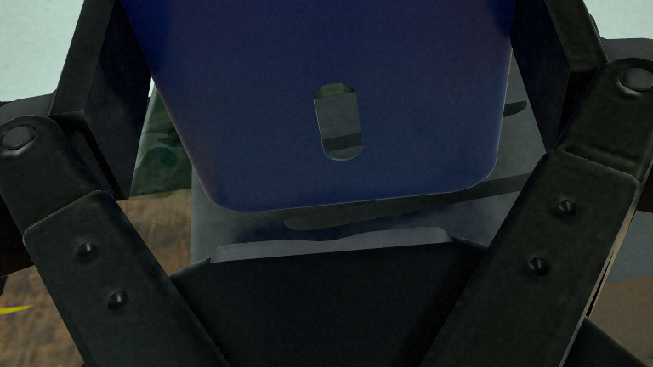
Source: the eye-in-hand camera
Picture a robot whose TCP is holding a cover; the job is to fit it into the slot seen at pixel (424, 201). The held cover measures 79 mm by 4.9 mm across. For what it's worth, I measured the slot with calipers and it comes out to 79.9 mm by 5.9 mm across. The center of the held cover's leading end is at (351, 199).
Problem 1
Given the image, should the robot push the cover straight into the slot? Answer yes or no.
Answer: No. Tilt the cover's tail end 8.1° away from the viewer, pivoting on its bottom. Turn it 5.9° anticlockwise, as seen from its tail end. Move the cover 20.0 mm to the right. Then push it straight in.
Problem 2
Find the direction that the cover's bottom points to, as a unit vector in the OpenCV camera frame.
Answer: [0.12, 0.57, 0.81]
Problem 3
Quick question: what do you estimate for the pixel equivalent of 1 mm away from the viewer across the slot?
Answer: 2.7
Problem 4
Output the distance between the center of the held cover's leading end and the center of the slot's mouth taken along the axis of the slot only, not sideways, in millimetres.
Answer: 3.7
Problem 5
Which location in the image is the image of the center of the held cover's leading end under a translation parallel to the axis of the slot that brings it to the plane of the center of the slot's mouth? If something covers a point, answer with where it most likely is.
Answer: (353, 207)
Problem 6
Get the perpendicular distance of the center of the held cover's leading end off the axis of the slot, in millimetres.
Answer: 20.0
